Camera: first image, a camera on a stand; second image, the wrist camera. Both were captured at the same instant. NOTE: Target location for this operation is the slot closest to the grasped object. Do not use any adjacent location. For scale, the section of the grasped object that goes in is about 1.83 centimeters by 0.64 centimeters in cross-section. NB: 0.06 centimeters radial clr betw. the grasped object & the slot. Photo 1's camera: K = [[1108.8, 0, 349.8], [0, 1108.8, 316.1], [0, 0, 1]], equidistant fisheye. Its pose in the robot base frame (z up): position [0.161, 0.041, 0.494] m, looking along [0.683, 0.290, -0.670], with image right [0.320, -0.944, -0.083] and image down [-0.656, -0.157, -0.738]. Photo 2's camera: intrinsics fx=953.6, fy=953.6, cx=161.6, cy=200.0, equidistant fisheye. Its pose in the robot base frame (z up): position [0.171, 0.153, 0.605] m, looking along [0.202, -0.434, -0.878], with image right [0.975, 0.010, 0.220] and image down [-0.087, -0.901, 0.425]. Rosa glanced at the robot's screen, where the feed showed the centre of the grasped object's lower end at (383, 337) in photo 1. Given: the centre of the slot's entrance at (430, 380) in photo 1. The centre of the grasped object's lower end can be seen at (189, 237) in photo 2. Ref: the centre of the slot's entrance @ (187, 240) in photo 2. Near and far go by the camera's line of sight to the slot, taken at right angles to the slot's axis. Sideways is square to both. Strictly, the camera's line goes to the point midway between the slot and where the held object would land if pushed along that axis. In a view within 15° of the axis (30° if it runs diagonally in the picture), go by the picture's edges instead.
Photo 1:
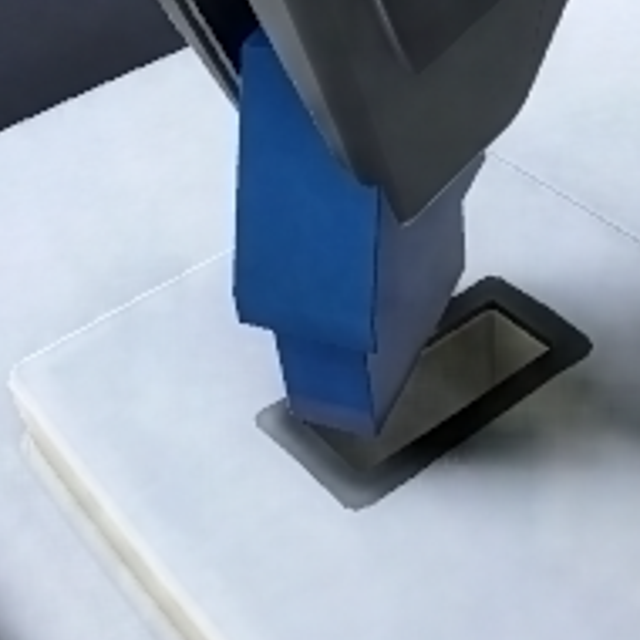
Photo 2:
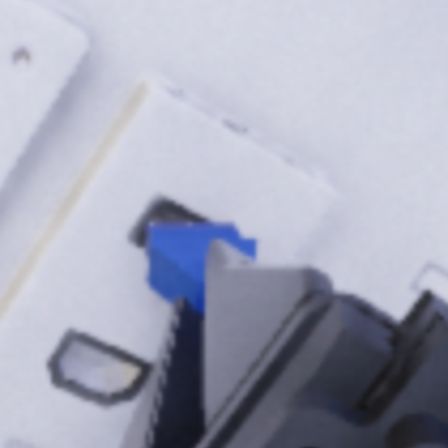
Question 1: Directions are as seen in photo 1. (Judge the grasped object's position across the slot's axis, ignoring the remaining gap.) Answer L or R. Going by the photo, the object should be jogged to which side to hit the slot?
R
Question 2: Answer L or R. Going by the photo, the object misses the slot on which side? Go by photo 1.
L
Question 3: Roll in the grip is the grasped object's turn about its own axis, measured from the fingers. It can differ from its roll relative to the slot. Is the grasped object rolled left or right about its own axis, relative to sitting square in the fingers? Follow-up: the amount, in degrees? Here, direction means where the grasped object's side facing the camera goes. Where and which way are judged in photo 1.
27 deg right
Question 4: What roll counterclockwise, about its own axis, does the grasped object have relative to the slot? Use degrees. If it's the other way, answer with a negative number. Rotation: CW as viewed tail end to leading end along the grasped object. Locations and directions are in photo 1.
29
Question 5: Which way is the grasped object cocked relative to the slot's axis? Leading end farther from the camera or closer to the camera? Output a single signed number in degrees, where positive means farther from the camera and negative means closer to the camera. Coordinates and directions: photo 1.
0
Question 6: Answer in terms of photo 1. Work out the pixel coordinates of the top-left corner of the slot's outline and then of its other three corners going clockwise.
(297, 417), (491, 298), (557, 345), (359, 476)
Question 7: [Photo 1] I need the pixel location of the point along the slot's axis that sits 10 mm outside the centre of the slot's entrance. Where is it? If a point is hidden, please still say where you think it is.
(425, 279)
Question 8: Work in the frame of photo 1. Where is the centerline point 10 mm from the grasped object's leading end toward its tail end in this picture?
(371, 229)
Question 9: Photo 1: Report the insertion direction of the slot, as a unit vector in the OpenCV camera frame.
[0.08, 0.74, 0.67]
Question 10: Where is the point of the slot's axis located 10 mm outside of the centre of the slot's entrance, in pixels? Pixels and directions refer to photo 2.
(200, 263)
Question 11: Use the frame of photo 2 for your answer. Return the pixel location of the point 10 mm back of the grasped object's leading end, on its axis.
(201, 260)
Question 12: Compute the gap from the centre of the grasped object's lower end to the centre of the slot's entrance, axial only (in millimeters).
4.7
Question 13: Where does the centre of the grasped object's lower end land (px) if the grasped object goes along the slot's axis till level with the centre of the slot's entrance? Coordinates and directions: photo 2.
(183, 227)
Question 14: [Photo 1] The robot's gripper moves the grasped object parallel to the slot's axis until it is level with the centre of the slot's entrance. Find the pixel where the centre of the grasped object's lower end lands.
(387, 382)
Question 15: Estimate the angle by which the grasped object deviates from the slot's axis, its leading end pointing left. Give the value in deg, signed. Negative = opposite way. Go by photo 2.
0
